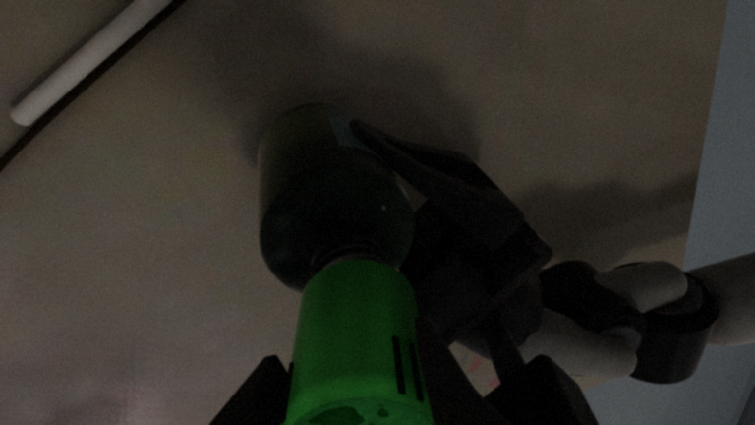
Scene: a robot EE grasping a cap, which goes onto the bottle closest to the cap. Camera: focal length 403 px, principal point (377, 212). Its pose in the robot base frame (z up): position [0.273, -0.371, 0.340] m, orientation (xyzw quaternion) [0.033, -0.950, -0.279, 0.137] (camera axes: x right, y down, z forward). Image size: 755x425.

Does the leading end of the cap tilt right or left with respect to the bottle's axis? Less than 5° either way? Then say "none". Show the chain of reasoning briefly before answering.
Leading end at (358, 305)
30 mm back along its center line: (359, 387)
If it were straight, that would be at (381, 388)
The difference has a component of 20.3 px left
At about 3.93 px/mm, that's 20.3 / 3.93 = 5.2 mm
Its rear end leans asin(5.2 / 30) = 10° that way, so its leading end points right
Final answer: Right
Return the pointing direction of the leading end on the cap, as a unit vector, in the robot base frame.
[-0.19, 0.04, -0.98]
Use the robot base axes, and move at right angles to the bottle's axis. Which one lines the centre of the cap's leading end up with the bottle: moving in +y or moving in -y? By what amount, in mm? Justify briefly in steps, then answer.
Move right ≈ 0.3 mm, along [-0.95, -0.30, 0.00]
Move away from the camera ≈ -1.5 mm, along [-0.30, 0.95, 0.00]
y: 0.3 × -0.3 + -1.5 × 0.95 = -1.5 mm
Final answer: -y, 1.5 mm
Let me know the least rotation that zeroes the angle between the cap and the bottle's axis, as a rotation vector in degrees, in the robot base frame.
[-2, -11, 0]
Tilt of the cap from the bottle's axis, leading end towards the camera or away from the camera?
Away
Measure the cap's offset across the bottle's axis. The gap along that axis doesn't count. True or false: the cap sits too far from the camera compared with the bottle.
True
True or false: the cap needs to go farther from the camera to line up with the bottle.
False
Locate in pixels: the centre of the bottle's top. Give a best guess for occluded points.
(353, 284)
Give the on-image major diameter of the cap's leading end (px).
115 px
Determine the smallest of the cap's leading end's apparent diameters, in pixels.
86 px
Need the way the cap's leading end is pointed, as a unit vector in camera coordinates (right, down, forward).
[-0.06, -0.50, 0.87]
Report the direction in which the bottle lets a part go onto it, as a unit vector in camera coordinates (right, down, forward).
[-0.24, -0.54, 0.81]
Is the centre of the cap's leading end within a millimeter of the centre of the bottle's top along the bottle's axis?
No
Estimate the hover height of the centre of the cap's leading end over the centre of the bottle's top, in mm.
7.8 mm
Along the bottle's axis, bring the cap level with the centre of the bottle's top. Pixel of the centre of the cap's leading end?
(353, 288)
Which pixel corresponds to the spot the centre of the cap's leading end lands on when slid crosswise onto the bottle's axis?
(358, 301)
